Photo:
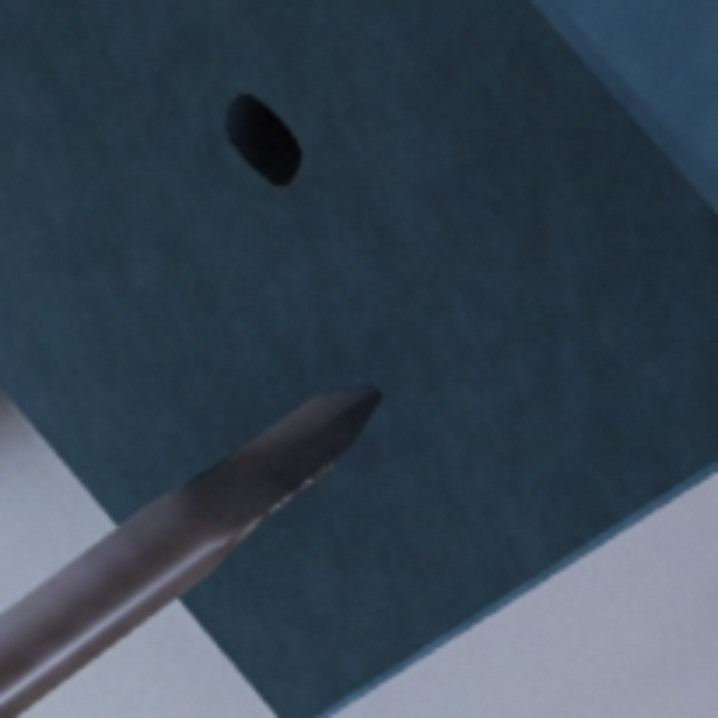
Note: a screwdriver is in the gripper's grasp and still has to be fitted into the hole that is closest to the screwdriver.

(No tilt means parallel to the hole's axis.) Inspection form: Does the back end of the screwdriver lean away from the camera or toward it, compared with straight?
The back end leans 2.1° away from the camera.
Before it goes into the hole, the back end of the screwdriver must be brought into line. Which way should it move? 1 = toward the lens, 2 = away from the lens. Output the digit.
1
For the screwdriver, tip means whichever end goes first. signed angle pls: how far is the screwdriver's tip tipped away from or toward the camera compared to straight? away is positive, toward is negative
-2.1°
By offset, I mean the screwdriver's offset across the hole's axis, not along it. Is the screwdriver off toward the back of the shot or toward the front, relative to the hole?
Toward the front
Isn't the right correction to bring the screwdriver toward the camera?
No
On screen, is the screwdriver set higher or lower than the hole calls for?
lower
